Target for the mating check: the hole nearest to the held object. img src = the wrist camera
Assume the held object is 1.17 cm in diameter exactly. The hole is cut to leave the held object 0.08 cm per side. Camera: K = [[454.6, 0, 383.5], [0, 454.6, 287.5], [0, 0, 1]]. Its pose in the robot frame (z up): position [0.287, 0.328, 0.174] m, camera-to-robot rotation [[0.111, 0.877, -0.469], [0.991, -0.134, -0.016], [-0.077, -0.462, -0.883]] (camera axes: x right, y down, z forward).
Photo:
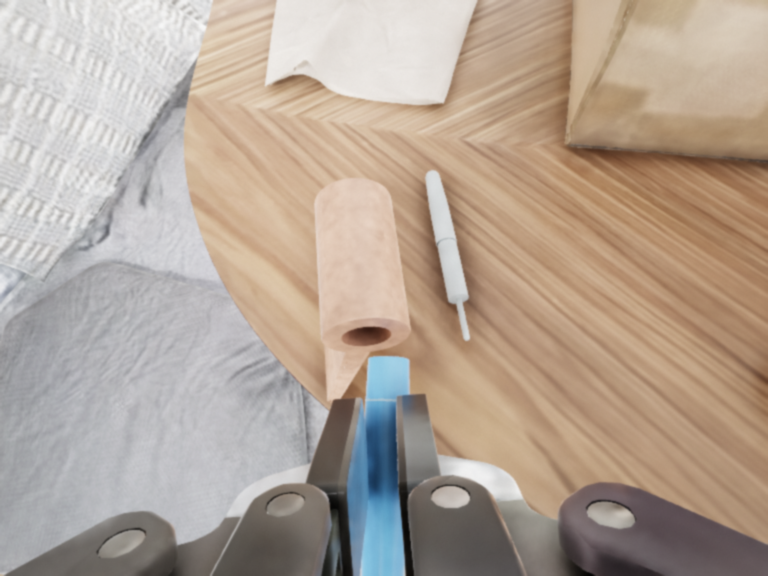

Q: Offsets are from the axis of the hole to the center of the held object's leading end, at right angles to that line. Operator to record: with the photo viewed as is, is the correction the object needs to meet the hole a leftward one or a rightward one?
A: Leftward
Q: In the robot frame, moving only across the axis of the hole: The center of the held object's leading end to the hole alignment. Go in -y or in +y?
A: -y
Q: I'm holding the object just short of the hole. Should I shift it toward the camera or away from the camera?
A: I should shift it away from the camera.
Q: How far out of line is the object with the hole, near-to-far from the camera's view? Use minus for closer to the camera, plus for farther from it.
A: -3.0 mm
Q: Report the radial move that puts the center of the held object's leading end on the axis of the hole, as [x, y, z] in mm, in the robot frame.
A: [0.0, -5.2, -2.7]
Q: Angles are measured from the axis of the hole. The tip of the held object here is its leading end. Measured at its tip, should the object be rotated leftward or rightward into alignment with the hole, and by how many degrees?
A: Leftward, 8°
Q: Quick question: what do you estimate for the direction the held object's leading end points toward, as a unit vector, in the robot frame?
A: [-0.97, 0.15, 0.20]
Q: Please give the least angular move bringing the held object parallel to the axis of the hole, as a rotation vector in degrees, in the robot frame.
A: [0, -12, 9]
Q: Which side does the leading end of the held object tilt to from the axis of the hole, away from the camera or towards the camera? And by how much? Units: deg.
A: towards, 12°
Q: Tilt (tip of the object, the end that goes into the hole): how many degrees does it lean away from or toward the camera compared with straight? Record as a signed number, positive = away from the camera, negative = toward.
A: -12°
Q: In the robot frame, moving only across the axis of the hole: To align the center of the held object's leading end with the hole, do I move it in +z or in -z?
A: -z
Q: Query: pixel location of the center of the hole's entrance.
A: (366, 336)
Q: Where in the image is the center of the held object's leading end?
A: (388, 358)
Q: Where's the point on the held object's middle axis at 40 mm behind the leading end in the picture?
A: (384, 535)
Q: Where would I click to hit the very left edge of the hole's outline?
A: (341, 339)
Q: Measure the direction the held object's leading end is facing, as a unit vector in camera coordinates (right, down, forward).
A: [0.03, -0.96, 0.28]
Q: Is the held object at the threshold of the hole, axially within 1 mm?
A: no
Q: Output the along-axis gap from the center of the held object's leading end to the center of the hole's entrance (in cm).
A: 0.78 cm
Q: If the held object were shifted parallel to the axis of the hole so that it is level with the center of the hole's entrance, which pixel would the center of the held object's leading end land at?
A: (385, 330)
